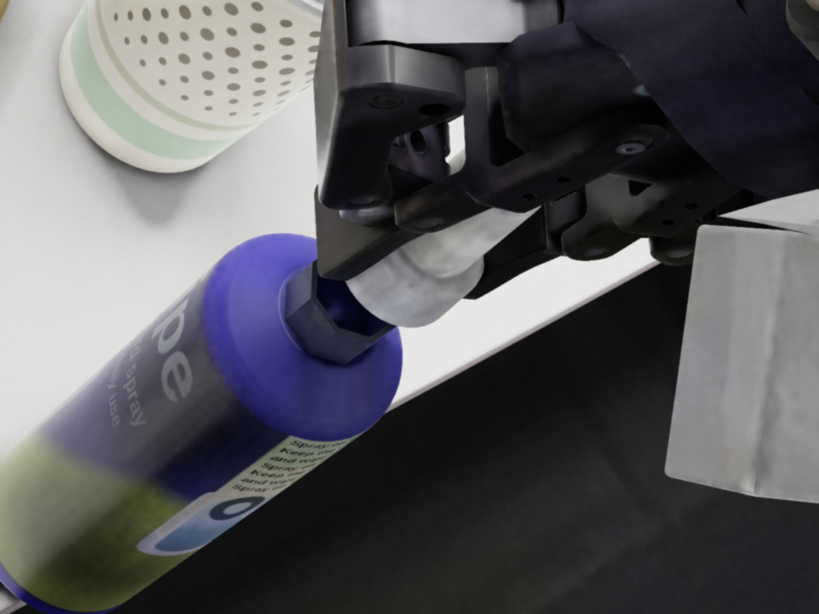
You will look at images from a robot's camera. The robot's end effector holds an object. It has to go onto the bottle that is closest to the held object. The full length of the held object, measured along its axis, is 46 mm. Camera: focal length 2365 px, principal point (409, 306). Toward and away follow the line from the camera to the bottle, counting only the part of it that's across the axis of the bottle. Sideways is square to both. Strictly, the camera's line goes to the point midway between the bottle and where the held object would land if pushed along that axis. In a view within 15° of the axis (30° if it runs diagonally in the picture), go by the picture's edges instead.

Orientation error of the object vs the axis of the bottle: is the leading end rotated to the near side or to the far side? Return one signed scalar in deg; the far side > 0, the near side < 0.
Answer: 1
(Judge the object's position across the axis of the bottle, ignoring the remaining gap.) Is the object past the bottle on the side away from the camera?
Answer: Yes
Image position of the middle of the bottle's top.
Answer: (355, 293)
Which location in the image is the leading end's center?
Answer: (395, 267)
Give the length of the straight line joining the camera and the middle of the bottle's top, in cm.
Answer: 51.6 cm
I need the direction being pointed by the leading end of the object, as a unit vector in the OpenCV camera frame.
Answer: [-0.51, 0.41, 0.76]
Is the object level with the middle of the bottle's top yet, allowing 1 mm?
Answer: no
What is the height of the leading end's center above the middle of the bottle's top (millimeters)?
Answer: 9.5
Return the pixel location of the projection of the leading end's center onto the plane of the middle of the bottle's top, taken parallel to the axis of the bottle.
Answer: (373, 285)
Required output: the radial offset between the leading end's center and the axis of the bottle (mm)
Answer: 5.6
